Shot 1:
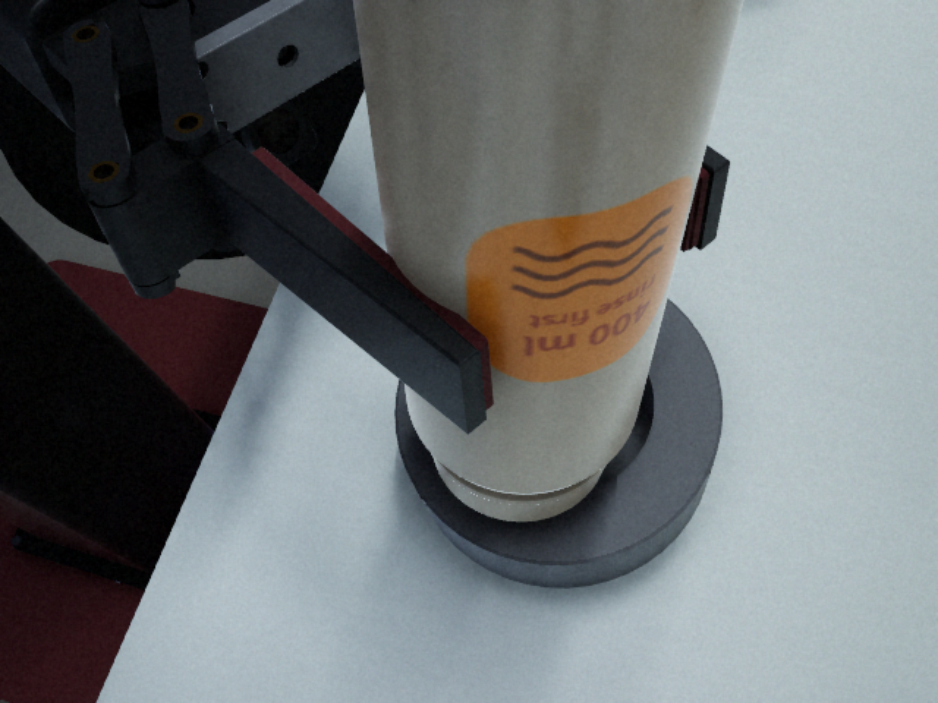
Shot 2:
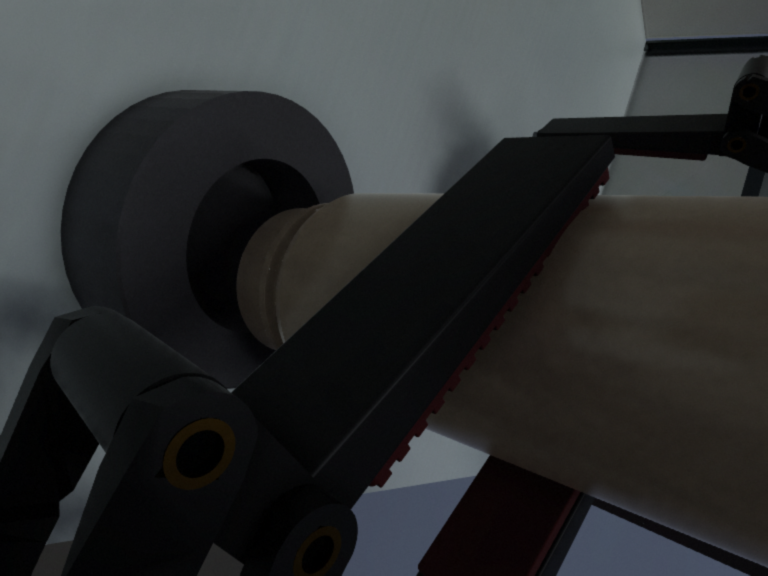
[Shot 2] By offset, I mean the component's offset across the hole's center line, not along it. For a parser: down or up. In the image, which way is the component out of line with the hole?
down

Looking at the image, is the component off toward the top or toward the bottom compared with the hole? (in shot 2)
It's off toward the bottom of the image.

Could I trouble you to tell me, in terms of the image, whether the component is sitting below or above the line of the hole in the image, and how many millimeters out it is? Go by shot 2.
Below, 6.8 mm

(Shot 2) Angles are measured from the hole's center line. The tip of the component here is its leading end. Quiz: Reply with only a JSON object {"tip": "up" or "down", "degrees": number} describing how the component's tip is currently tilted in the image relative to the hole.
{"tip": "down", "degrees": 4}

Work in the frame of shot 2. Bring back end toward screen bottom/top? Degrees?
Toward screen bottom, 4°

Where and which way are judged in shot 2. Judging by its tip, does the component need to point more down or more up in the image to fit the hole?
up

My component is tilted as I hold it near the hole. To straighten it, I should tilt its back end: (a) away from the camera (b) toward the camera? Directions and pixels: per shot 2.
a

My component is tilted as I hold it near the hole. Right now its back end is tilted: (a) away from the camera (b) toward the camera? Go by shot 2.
b

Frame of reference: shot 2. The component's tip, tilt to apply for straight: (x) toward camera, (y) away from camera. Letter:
x

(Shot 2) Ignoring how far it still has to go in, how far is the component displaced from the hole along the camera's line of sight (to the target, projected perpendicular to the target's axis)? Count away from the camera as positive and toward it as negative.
+14.5 mm

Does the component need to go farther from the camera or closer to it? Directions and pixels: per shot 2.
Closer to the camera, by 14.5 mm.
